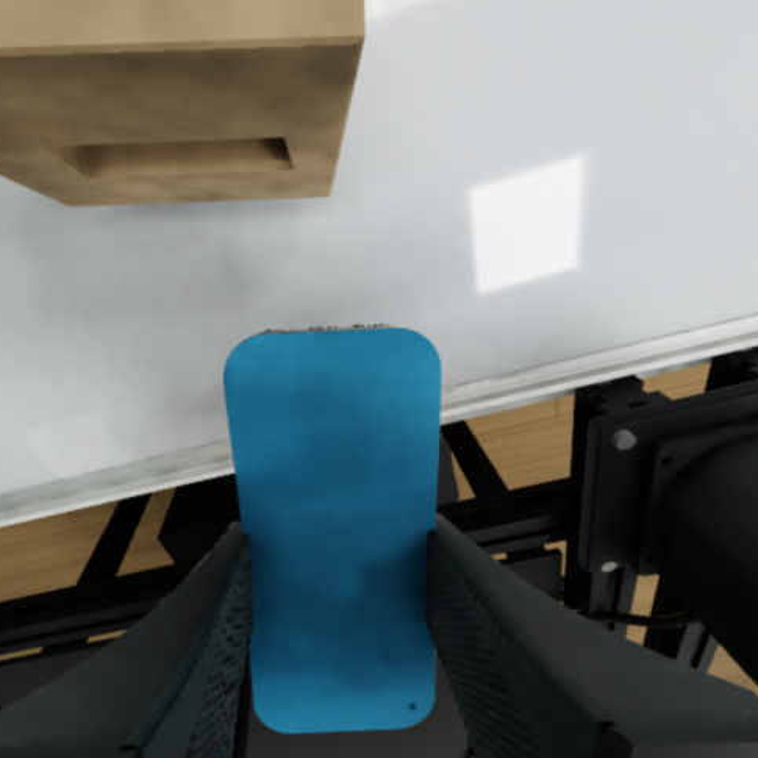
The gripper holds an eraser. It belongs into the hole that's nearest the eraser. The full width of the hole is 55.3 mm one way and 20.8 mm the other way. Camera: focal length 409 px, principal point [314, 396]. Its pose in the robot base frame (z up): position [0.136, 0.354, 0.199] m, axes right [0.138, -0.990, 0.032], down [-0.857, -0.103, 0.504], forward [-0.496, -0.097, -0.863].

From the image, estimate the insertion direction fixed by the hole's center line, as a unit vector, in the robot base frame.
[0.93, 0.16, -0.32]

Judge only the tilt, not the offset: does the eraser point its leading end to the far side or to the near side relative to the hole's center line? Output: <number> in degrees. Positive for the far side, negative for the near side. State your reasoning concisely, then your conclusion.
Leading end at [329, 325]
50 mm back along its center line: [335, 518]
If it were straight, that would be at [335, 519]
The difference has a component of 1.3 px to the far side
At about 1.97 px/mm, that's 1.3 / 1.97 = 0.7 mm
Its rear end leans asin(0.7 / 50) = 1° that way, so its leading end points to the near side
=> -1

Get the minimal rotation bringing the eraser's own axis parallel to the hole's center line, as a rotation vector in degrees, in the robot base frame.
[0, 1, 0]

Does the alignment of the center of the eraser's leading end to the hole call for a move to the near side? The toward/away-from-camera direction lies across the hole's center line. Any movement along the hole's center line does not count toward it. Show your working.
Leading end at [329, 325], hole at [179, 159]
Gap along the axis ≈ 41.0 mm
Pushed straight in, it lands at [322, 134]
Its miss has a component of 26.1 px to the near side
Scale that way ≈ 1.74 px/mm
Offset = 26.1 / 1.74 = 15.0 mm
=> no

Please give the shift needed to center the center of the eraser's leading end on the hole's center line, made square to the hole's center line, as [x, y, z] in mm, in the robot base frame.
[-9.4, 33.3, -10.6]

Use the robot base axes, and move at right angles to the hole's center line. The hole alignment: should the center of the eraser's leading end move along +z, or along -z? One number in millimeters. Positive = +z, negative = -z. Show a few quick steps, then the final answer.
Move right ≈ -32.9 mm, along [0.13, -0.99, -0.11]
Move to the far side ≈ 15.0 mm, along [-0.33, 0.06, -0.94]
z: -32.9 × -0.11 + 15.0 × -0.94 = -10.5 mm
=> -10.5
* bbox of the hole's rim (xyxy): [49, 138, 294, 177]
